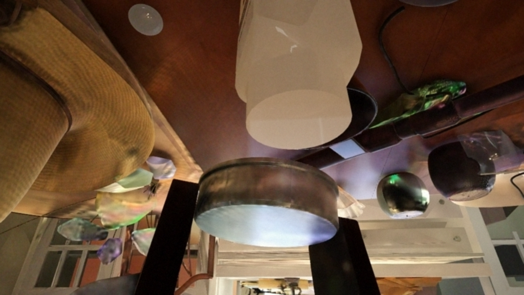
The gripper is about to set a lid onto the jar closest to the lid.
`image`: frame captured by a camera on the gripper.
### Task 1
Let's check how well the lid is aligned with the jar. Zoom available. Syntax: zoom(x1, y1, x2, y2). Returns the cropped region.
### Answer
zoom(130, 0, 420, 290)
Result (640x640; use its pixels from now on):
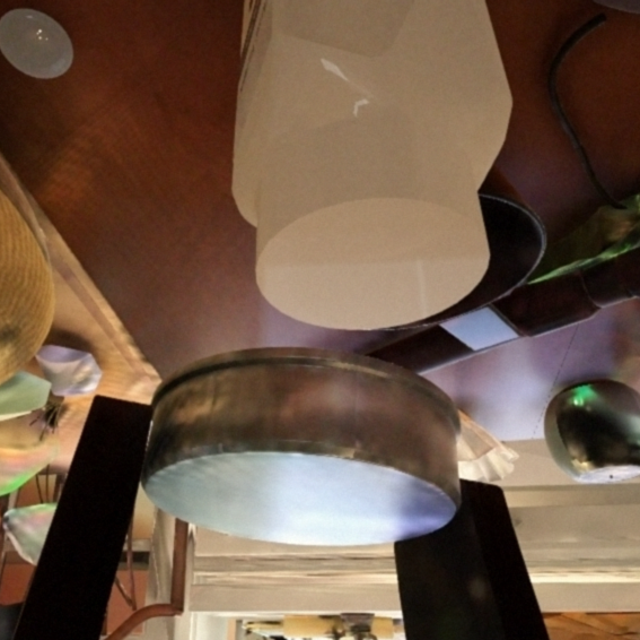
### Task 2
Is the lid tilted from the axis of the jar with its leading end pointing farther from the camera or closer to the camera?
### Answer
farther
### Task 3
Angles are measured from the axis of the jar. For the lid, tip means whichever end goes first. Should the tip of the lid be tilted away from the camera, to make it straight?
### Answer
No
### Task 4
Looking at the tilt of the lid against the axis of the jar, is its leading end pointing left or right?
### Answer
right
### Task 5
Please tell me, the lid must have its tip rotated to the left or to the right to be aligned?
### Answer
To the left.
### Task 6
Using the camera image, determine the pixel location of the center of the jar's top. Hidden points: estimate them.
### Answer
x=369, y=275
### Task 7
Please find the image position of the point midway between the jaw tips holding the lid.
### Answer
x=290, y=463
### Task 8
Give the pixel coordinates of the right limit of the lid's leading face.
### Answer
x=460, y=430
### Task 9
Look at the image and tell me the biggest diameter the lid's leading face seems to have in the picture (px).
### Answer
308
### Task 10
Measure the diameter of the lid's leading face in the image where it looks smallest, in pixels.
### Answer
128
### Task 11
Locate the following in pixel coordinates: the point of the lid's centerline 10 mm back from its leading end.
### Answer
x=298, y=493
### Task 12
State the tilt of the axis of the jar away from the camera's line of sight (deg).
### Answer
57
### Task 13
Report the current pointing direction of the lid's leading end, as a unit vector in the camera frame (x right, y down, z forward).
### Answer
[0.08, -0.84, 0.54]
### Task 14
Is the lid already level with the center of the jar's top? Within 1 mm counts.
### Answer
no
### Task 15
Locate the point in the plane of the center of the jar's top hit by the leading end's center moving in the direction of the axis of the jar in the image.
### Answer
x=301, y=277
